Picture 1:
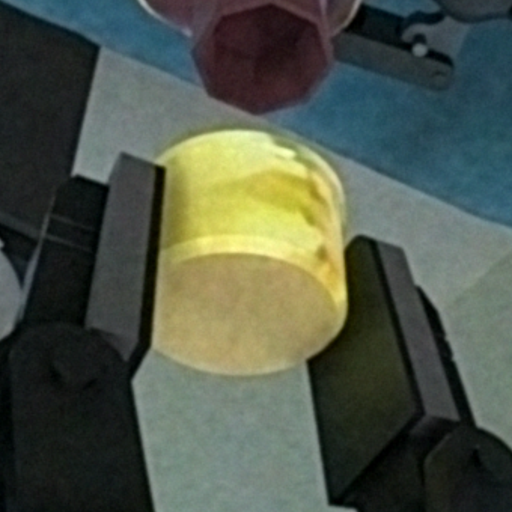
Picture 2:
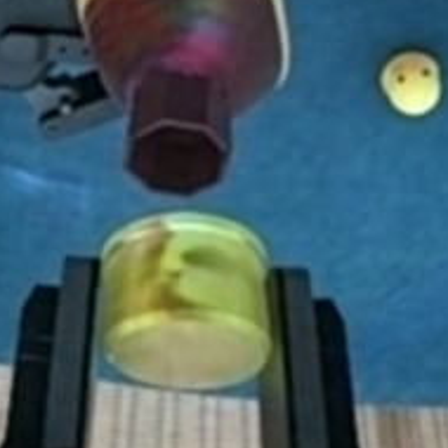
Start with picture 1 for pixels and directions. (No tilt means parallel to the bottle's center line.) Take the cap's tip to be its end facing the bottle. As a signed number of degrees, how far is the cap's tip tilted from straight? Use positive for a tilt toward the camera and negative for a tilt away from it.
-2°
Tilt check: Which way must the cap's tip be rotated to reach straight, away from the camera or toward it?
The tip must be rotated 2° toward the camera.
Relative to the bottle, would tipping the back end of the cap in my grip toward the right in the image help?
Yes
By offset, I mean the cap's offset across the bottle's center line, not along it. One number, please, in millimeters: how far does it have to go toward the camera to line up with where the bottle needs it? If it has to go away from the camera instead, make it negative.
+4.8 mm
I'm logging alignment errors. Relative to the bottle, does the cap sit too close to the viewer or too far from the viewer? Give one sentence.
It sits too far from the viewer.
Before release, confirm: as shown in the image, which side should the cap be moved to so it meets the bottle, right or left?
Right
